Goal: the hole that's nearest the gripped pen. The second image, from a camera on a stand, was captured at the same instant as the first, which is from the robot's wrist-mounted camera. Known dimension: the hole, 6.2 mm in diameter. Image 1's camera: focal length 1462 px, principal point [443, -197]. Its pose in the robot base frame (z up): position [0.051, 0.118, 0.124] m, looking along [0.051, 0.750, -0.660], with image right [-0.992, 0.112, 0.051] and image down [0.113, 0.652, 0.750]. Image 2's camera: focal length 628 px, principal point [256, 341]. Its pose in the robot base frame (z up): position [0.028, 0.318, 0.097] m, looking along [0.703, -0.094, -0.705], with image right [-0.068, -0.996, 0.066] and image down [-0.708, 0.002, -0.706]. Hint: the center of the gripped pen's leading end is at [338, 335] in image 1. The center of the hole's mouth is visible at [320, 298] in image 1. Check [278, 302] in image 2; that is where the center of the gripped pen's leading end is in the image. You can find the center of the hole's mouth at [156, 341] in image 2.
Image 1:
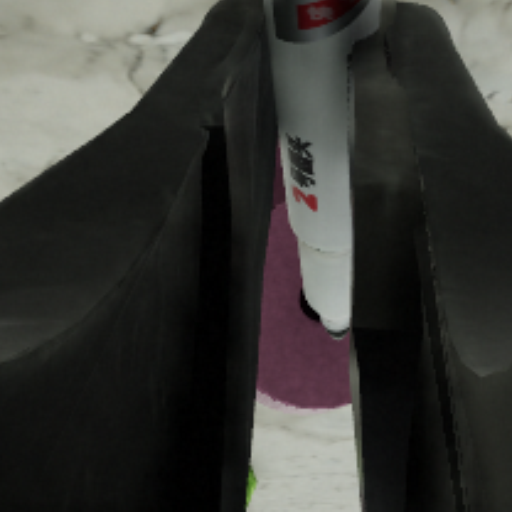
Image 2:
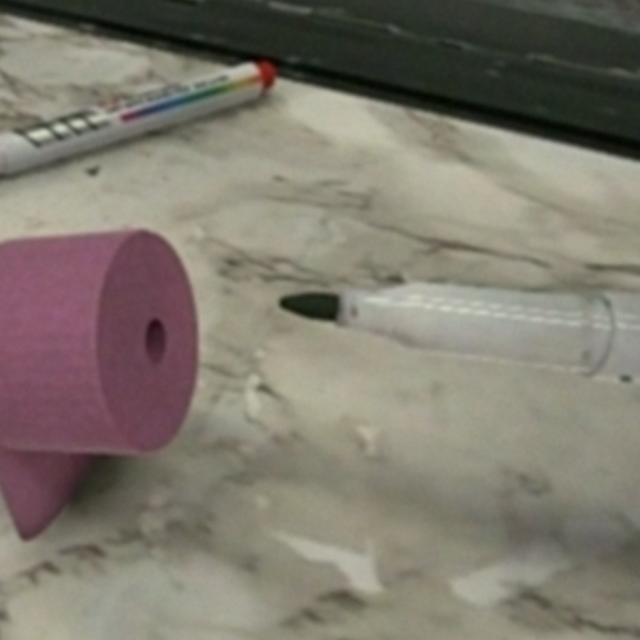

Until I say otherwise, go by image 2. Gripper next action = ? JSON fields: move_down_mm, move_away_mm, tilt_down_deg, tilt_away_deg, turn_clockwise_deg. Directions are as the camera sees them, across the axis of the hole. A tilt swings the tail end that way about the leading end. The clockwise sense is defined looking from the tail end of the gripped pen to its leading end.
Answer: {"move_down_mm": 4.5, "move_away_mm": 4.8, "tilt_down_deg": -8, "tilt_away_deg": -17, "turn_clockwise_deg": 0}
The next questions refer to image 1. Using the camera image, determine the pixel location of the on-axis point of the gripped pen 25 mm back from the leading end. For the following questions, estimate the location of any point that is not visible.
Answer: [334, 253]
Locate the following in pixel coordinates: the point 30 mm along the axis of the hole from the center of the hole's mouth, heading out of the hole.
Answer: [344, 273]
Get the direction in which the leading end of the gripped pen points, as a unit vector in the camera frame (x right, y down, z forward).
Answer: [-0.03, 0.66, 0.75]
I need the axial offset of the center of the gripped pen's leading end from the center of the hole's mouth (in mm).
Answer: 18
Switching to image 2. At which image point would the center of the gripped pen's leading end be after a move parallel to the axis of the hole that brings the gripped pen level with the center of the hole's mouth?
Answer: [137, 307]
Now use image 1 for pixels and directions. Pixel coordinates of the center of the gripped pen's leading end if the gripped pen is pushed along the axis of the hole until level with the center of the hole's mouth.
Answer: [323, 346]
